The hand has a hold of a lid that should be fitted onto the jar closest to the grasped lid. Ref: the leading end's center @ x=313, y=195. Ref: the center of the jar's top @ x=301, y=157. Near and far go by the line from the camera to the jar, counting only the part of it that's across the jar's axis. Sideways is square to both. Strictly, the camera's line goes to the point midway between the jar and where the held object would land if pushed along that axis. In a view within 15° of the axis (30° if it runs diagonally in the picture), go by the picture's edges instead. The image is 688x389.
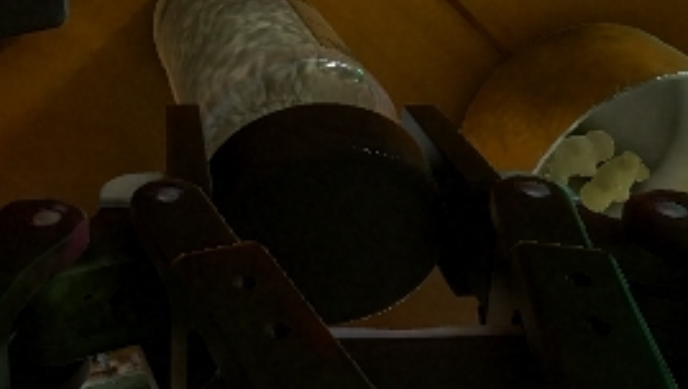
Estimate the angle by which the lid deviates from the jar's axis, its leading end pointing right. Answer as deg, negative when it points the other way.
10
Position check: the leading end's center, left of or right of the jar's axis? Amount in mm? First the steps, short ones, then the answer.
Leading end at x=313, y=195, jar at x=301, y=157
Gap along the axis ≈ 12.4 mm
Pushed straight on, it lands at x=294, y=160
Its miss has a component of 6.6 px left
Scale that way ≈ 4.84 px/mm
Offset = 6.6 / 4.84 = 1.4 mm
Final answer: left, 1.4 mm
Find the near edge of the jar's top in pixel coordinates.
x=258, y=76
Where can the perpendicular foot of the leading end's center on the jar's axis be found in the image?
x=319, y=192
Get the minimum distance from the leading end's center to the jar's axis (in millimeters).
1.4 mm
